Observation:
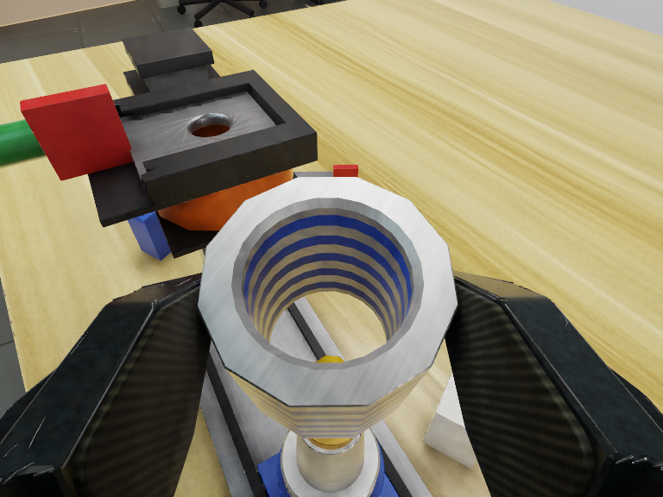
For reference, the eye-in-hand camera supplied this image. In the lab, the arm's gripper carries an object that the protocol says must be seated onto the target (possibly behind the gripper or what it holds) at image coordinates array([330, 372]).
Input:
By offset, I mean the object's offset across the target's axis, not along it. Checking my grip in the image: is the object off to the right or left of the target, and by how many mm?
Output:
Left, 1 mm
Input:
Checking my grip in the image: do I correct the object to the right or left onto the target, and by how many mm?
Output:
Right, 1 mm
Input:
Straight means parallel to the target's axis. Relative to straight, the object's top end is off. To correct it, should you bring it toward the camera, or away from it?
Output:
away
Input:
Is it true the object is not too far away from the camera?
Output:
Yes
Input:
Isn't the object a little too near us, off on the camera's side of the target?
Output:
Yes
